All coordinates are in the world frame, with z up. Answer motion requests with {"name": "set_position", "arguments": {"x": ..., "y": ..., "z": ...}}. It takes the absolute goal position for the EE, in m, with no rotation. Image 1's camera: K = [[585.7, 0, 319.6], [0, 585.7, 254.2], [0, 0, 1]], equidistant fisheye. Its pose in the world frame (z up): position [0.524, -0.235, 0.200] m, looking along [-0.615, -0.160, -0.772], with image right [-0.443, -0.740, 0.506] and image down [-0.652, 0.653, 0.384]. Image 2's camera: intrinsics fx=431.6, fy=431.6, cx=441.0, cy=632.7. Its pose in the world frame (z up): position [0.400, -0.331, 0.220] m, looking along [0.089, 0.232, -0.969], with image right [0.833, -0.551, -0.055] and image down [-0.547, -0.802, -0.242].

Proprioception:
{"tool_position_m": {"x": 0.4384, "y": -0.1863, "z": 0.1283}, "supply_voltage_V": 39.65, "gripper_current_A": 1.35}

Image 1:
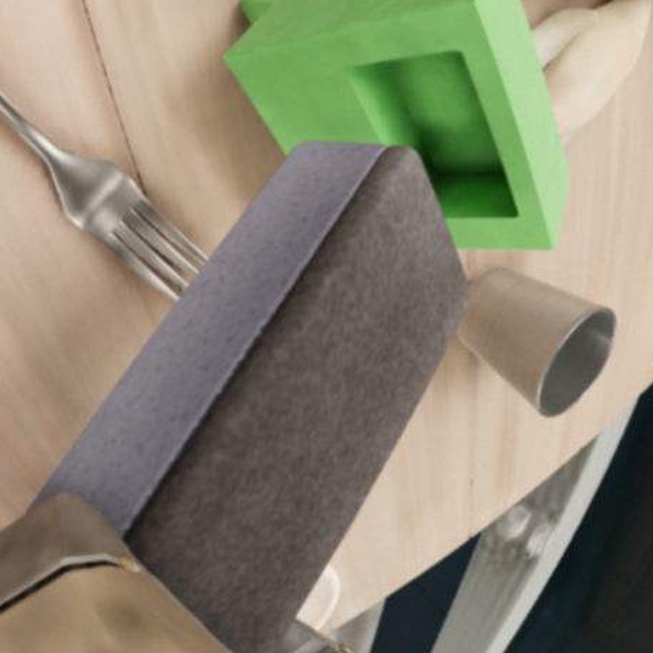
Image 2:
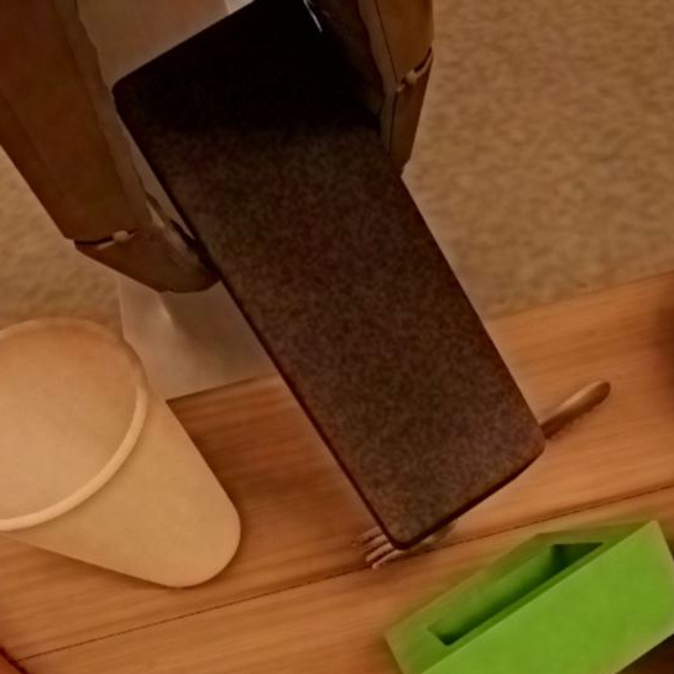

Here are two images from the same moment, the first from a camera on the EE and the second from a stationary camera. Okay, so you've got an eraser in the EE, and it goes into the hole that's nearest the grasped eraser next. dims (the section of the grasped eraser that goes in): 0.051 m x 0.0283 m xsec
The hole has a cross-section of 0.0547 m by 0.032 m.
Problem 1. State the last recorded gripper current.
1.35 A

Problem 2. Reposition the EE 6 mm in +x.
{"name": "set_position", "arguments": {"x": 0.4444, "y": -0.1863, "z": 0.1283}}
